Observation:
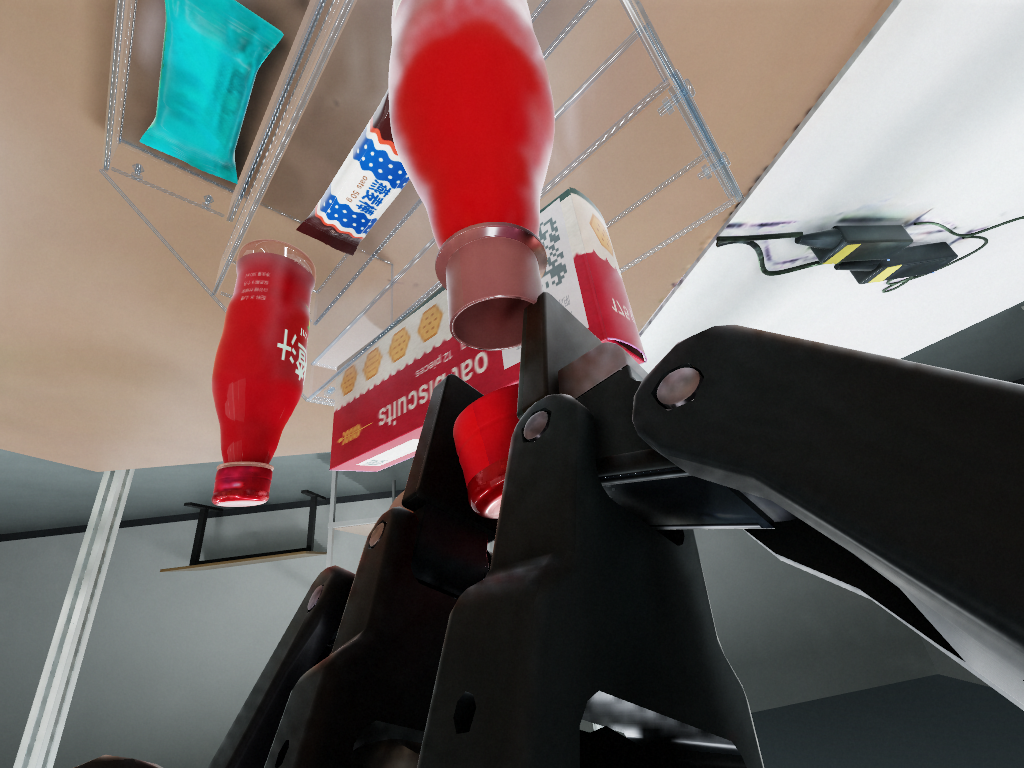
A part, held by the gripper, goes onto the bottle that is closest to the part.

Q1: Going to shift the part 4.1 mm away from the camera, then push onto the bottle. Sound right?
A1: No. That move goes the wrong way. Swing the part's back end 10 deg left and 7 deg away from the camera, pivoting on its leading end. Shift the part 4.1 mm toward the camera. Then guide it straight on.

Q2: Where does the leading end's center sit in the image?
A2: (513, 416)

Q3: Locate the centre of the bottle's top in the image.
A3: (499, 326)

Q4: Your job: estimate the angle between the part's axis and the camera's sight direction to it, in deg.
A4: 64 deg

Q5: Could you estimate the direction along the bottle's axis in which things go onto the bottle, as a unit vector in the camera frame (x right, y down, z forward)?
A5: [-0.12, -0.91, 0.40]

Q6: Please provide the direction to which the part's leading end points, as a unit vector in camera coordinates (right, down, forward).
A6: [-0.28, -0.82, 0.50]

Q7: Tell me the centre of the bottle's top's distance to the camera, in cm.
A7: 9.2 cm

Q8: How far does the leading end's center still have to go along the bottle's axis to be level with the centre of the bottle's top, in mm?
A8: 21.4 mm

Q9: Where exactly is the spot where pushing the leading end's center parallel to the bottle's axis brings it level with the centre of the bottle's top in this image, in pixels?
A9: (502, 335)

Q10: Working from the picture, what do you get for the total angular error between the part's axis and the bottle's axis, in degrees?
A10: 12 deg
